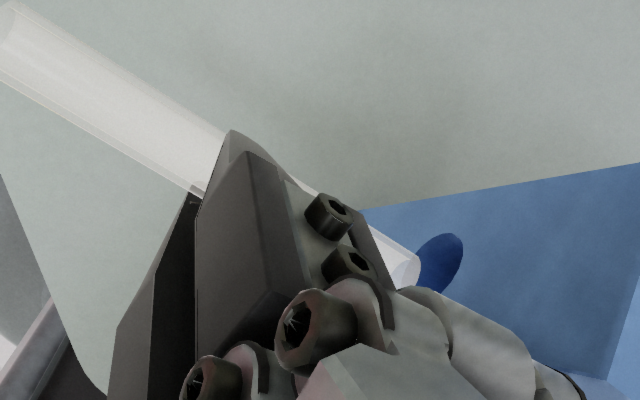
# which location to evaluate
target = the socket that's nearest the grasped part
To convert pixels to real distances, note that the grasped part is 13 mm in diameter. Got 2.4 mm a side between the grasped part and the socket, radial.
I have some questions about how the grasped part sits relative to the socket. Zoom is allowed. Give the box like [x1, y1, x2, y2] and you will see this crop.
[330, 190, 500, 360]
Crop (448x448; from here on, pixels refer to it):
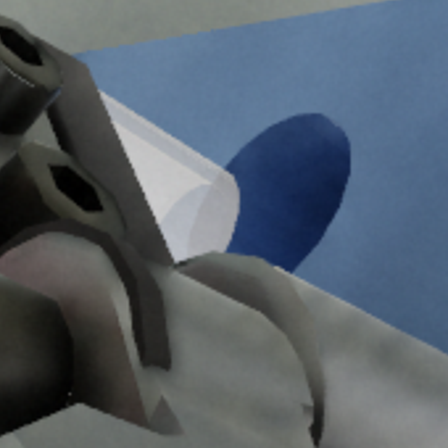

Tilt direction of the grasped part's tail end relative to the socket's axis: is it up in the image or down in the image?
Down

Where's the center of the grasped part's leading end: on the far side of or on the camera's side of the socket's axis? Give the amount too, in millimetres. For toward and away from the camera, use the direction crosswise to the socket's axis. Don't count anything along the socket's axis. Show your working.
Leading end at [185, 237], socket at [264, 206]
Gap along the axis ≈ 2.1 mm
Pushed straight in, it lands at [203, 251]
Its miss has a component of 23.3 px away from the camera
Scale that way ≈ 6.6 px/mm
Offset = 23.3 / 6.6 = 3.5 mm
Final answer: Far side, 3.5 mm
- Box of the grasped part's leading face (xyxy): [133, 168, 239, 310]
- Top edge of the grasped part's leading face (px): [228, 171]
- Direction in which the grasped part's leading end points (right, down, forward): [0.81, 0.51, 0.30]
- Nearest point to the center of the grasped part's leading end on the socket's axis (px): [246, 192]
